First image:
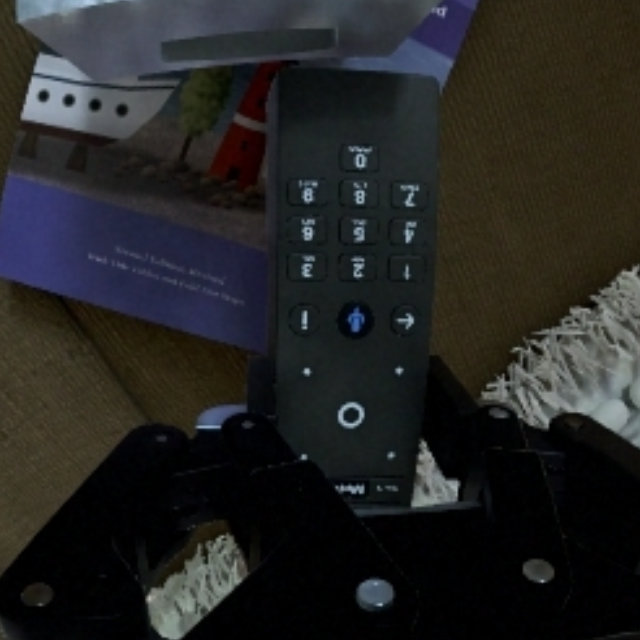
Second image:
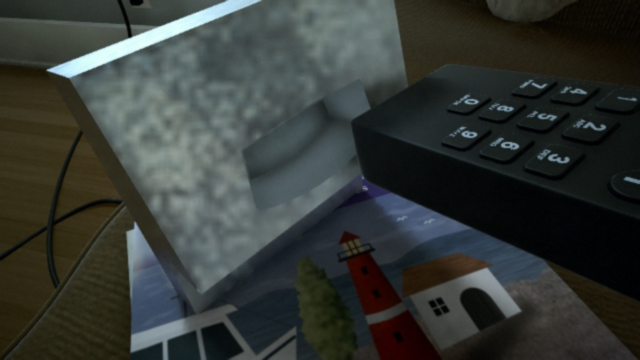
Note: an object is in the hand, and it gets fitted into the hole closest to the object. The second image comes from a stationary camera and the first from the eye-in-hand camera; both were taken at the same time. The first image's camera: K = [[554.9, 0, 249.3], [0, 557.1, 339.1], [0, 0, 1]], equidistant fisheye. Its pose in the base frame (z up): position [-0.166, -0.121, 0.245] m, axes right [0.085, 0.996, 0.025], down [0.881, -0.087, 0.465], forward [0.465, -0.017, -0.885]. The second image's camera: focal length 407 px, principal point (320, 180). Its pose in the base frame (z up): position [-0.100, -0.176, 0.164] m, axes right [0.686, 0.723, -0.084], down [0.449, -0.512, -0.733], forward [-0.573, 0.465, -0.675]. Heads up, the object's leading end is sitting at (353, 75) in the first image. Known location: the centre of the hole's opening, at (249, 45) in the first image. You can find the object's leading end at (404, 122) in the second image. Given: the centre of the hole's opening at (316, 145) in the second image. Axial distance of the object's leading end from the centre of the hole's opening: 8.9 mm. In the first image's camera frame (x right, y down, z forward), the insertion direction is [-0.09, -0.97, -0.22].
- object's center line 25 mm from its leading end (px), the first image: (353, 162)

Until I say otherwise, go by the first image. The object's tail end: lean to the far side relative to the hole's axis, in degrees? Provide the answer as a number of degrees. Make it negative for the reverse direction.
1
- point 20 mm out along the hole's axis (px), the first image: (256, 116)

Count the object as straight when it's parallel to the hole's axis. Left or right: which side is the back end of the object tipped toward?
Left

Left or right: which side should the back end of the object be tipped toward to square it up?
Right
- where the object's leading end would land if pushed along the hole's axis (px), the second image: (382, 118)
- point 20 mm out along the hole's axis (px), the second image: (366, 160)
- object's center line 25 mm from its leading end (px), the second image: (473, 141)
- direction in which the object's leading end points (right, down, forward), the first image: [0.00, -0.97, -0.24]

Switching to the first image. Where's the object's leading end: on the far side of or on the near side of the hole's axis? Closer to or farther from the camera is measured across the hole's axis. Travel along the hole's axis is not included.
far side

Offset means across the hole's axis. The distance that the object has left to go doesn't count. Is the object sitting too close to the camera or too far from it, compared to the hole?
Too far

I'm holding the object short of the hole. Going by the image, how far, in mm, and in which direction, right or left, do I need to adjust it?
27.2 mm, left
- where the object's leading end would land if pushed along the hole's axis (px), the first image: (349, 45)
